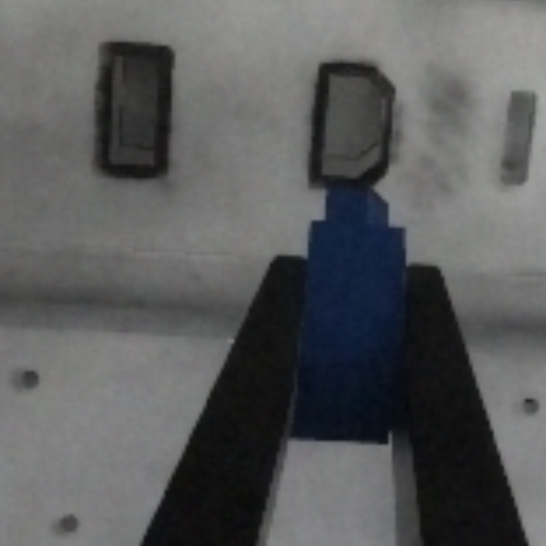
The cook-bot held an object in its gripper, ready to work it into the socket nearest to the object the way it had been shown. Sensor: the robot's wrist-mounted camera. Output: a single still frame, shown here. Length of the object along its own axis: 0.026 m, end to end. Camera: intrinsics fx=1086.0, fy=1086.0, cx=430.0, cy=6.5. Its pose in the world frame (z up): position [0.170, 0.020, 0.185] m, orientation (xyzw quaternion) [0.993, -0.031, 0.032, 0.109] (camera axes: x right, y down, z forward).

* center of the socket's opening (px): (354, 128)
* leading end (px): (353, 233)
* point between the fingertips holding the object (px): (348, 271)
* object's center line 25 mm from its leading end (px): (347, 371)
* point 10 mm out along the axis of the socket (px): (354, 148)
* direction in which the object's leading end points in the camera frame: [-0.03, -0.47, 0.88]
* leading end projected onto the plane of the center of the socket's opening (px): (353, 143)
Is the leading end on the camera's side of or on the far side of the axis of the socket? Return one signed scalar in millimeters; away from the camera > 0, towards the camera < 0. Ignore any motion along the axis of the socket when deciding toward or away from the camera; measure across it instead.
2.8
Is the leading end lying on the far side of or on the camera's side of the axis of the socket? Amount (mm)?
far side, 2.8 mm
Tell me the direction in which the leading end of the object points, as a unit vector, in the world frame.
[0.05, 0.26, -0.96]
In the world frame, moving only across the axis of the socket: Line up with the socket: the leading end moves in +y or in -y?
+y
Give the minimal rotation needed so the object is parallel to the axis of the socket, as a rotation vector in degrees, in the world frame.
[-15, 3, 0]
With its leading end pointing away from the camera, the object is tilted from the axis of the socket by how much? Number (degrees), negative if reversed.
-15.5
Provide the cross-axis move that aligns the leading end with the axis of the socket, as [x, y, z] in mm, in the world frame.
[0.3, 2.8, 0.0]
